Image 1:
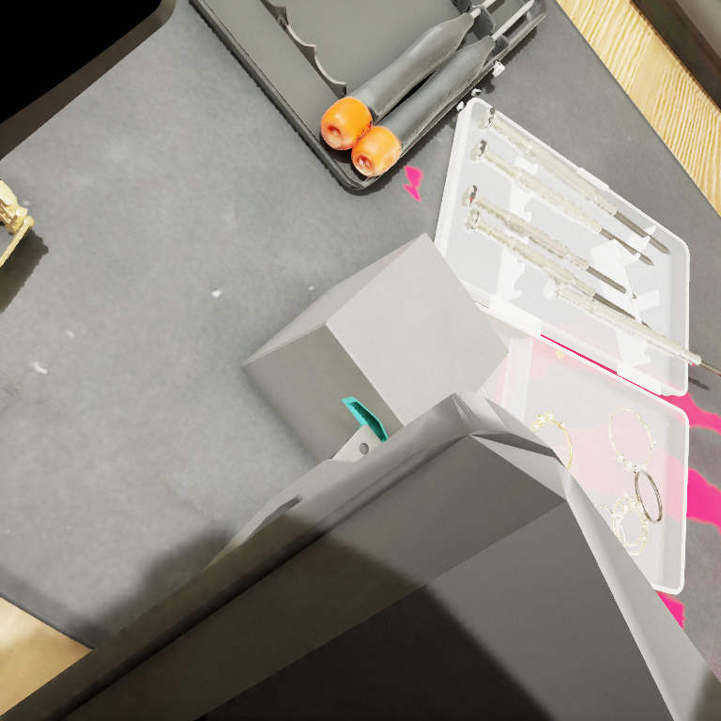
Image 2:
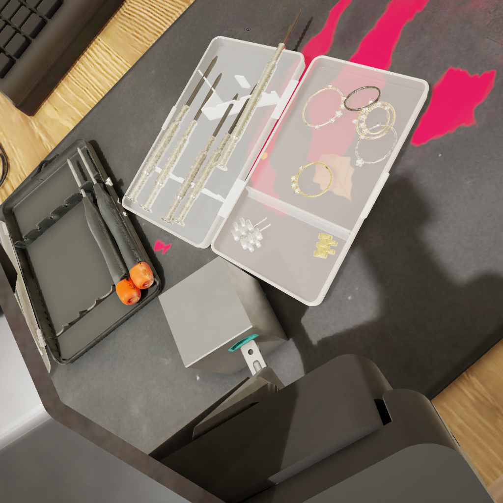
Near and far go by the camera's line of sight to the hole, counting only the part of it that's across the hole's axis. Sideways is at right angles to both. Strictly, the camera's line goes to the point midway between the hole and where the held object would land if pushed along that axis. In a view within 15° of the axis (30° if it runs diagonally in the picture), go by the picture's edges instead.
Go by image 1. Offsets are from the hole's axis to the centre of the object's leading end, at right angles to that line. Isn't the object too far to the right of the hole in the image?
Yes
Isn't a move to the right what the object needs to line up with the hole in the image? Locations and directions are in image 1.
No
